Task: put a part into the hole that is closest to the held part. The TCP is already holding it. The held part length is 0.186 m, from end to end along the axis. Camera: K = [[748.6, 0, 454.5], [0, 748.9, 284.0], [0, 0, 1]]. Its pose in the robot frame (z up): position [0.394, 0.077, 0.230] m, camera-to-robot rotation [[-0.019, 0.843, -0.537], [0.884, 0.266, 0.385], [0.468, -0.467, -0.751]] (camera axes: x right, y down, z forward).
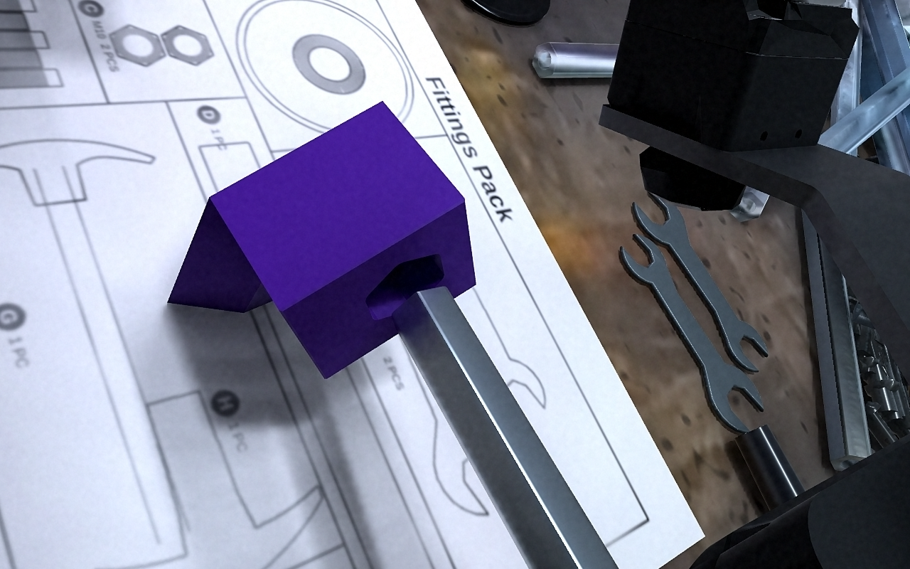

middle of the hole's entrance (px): (406, 287)
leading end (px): (420, 307)
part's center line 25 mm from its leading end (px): (466, 385)
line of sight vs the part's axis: 63.6°
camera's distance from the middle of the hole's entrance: 19.2 cm
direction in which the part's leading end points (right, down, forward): [-0.47, -0.76, 0.45]
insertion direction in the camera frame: [-0.55, -0.71, 0.44]
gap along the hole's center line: 4 mm
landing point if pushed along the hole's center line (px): (413, 297)
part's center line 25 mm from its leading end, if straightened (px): (473, 380)
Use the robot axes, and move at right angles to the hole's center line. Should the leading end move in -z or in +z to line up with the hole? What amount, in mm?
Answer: 5 mm +z
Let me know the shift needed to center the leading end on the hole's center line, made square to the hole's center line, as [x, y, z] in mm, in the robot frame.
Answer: [1.1, -4.4, 5.1]
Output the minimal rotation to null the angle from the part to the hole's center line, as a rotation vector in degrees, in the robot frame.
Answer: [1, -3, 4]
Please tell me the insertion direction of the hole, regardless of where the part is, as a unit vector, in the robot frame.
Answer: [-0.82, -0.50, -0.26]
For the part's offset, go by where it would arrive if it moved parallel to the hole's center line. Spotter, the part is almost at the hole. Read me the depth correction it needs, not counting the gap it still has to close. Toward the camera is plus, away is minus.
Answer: +7 mm
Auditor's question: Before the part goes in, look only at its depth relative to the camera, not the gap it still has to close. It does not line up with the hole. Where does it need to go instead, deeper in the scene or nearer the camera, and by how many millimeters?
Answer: Nearer the camera, 7 mm
